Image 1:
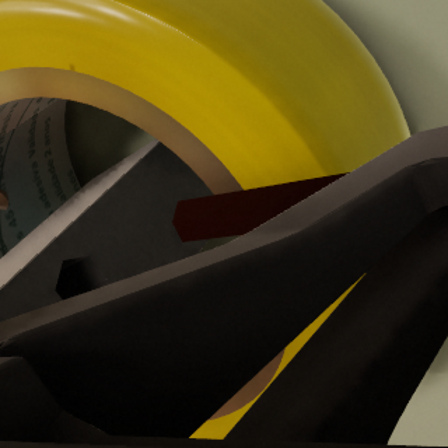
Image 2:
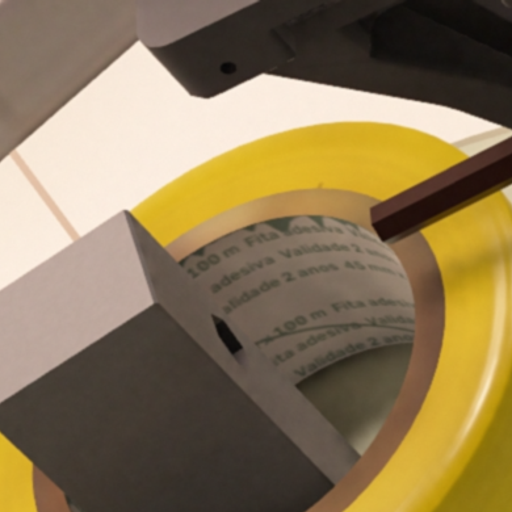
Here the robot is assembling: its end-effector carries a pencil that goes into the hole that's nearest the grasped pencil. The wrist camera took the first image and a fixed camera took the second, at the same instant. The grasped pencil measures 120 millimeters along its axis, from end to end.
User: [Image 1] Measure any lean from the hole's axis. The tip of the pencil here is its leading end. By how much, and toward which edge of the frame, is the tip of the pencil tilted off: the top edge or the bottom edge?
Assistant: 14° toward the top edge
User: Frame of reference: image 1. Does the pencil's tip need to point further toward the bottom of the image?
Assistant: Yes
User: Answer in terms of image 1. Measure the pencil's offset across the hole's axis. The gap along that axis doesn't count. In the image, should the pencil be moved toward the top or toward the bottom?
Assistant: Bottom
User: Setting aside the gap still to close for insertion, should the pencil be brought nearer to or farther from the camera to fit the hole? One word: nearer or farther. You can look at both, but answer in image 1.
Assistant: farther
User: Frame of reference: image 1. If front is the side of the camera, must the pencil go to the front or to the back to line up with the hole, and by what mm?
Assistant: To the back, 2.4 mm.
